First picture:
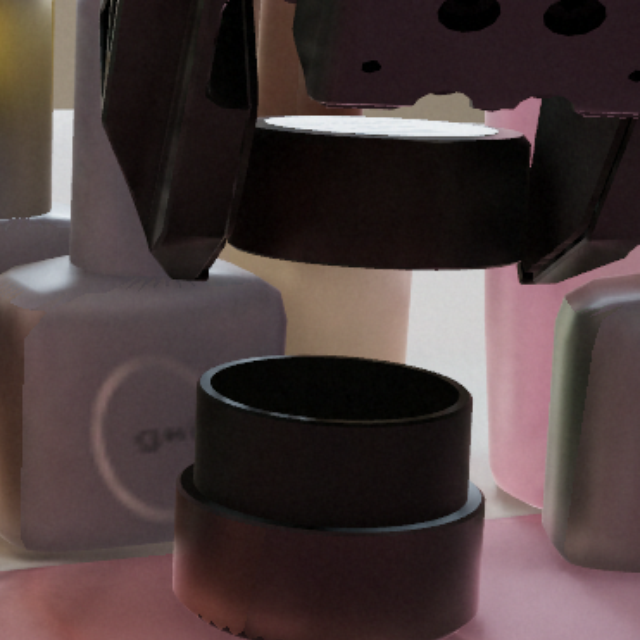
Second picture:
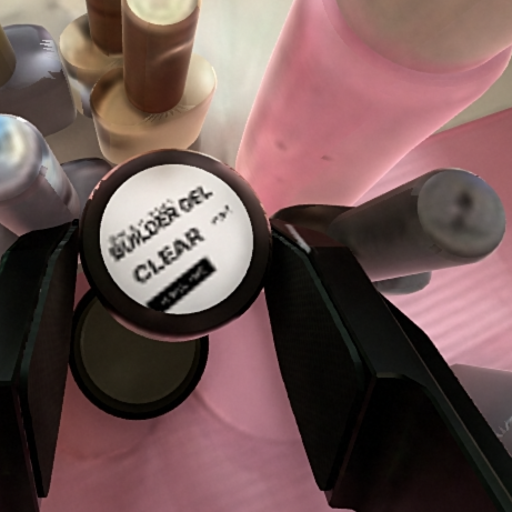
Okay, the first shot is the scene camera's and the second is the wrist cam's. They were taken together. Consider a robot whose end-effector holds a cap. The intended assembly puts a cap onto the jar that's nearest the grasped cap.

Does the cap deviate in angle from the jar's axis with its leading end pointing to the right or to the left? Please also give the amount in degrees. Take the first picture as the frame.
0°
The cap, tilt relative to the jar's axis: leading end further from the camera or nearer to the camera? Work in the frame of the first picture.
Nearer
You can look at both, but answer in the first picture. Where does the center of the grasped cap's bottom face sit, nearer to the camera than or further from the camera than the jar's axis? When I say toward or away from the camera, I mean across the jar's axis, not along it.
Further
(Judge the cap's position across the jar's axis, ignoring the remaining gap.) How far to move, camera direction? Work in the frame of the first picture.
20.5 mm toward the camera.
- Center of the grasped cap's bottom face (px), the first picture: (375, 251)
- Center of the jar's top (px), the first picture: (334, 386)
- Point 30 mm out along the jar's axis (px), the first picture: (349, 137)
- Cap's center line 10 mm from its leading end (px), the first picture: (380, 171)
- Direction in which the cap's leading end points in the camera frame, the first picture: [-0.04, 0.99, 0.15]
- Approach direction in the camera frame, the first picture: [-0.04, 0.97, 0.24]
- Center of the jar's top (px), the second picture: (137, 343)
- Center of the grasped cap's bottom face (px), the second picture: (171, 253)
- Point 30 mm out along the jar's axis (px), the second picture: (138, 355)
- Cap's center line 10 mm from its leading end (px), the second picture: (175, 242)
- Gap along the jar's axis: 12.3 mm
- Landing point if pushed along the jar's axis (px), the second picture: (167, 259)
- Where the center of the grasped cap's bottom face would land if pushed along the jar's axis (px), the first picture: (369, 347)
